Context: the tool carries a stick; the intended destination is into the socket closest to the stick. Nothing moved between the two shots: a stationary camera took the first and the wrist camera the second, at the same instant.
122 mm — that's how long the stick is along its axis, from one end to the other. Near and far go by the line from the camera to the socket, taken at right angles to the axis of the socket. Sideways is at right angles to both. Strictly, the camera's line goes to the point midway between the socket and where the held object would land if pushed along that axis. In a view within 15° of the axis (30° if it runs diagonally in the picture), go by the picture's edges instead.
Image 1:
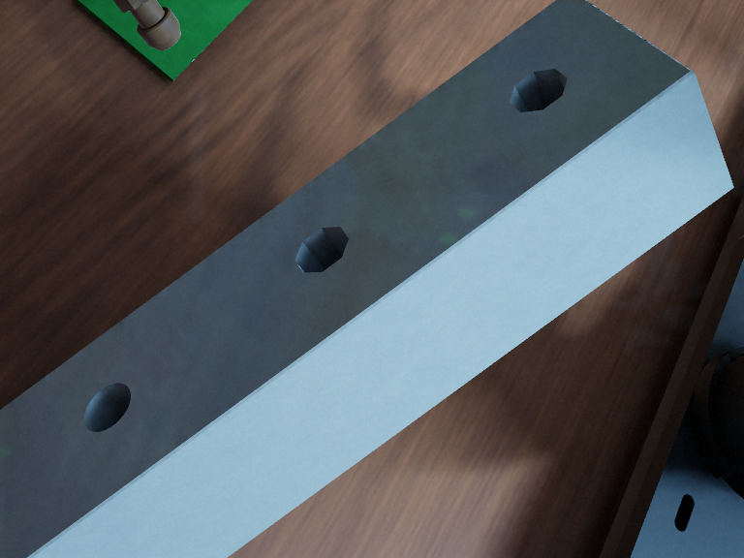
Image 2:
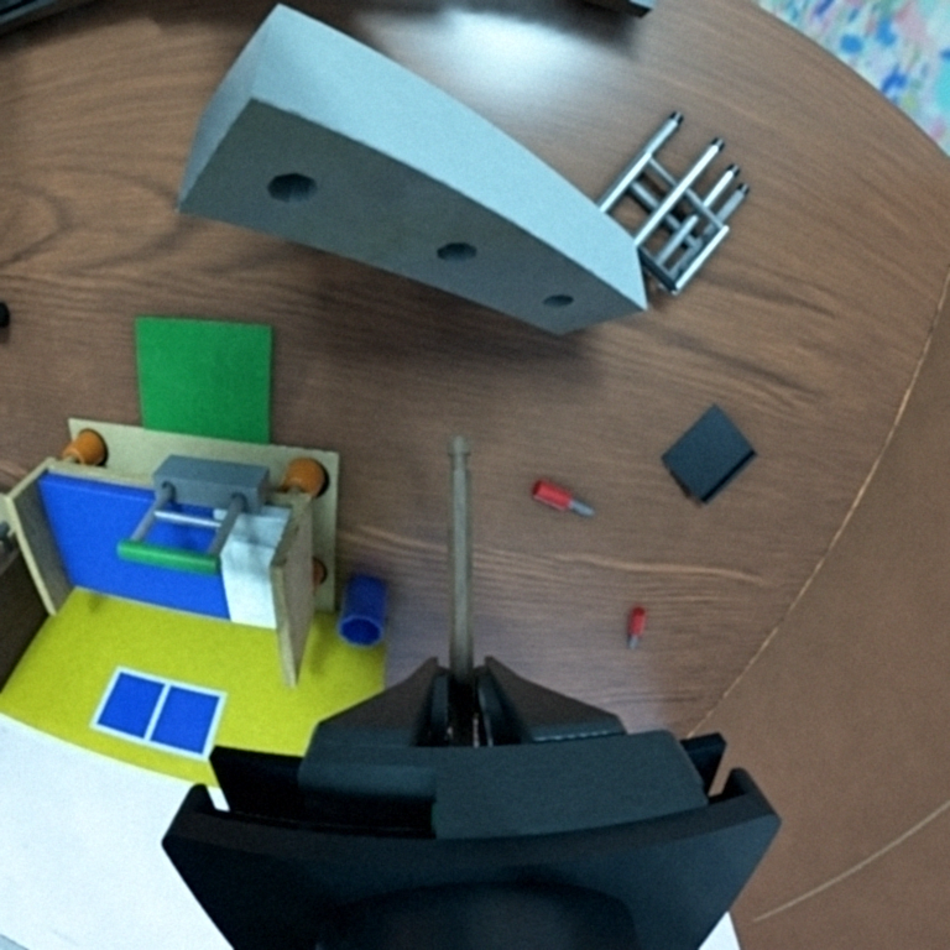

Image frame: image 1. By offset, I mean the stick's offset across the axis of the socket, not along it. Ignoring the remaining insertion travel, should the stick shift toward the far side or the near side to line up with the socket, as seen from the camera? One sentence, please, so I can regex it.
It should shift toward the near side.
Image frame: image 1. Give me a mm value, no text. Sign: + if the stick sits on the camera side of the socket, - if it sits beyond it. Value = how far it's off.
-2.3
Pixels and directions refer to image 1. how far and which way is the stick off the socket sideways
1.9 mm right
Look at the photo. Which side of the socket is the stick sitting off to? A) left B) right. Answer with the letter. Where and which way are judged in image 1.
B
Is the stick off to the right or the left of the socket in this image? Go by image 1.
The right
